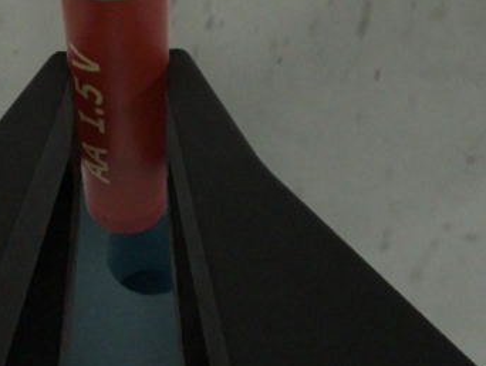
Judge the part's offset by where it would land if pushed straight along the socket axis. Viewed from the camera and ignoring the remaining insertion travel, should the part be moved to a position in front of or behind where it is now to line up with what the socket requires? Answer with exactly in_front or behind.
behind

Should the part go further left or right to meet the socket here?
right
